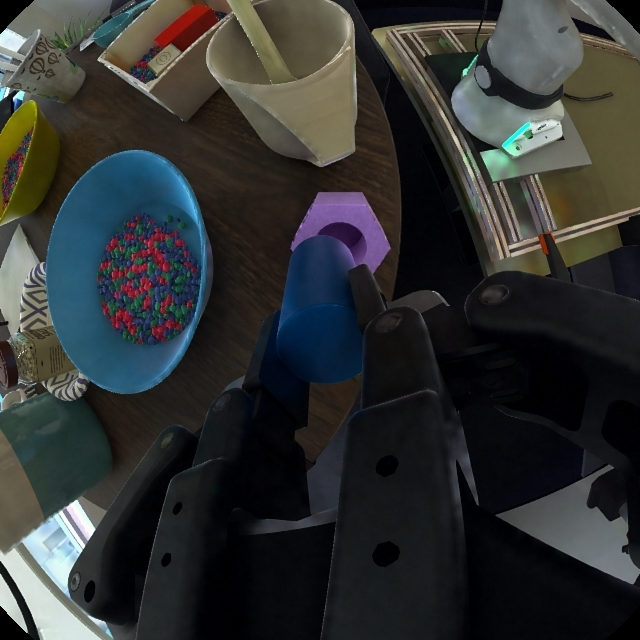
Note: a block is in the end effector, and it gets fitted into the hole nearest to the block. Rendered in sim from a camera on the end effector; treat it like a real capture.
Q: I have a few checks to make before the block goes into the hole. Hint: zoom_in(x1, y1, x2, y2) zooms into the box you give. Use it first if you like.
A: zoom_in(220, 160, 470, 410)
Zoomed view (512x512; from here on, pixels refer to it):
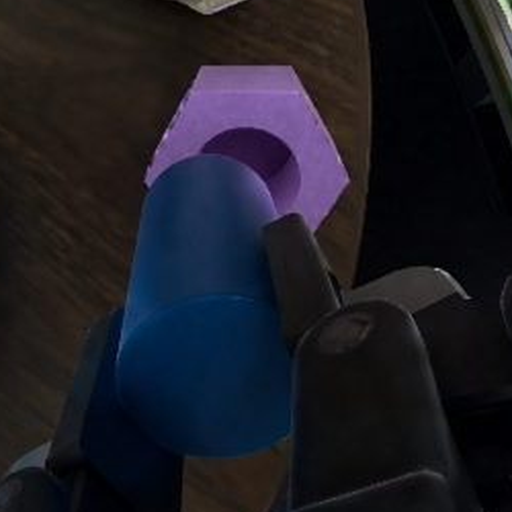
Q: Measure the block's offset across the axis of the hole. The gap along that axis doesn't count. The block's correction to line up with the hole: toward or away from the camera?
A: Away
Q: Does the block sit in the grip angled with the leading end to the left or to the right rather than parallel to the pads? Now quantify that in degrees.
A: left, 0.2°
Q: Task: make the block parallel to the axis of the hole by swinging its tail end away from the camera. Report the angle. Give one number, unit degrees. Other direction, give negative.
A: +1.4
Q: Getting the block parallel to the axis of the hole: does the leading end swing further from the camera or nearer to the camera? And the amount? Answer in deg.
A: nearer, 1.4°
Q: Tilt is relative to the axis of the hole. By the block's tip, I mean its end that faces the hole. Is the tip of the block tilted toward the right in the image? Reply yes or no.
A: no
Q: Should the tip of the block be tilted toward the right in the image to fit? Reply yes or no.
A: yes
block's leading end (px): [208, 216]
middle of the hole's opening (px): [245, 179]
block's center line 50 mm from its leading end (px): [217, 346]
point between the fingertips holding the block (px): [220, 312]
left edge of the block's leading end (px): [142, 212]
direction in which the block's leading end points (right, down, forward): [-0.02, -0.55, 0.83]
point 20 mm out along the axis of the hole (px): [245, 208]
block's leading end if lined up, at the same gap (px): [244, 230]
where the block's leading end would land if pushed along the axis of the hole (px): [216, 167]
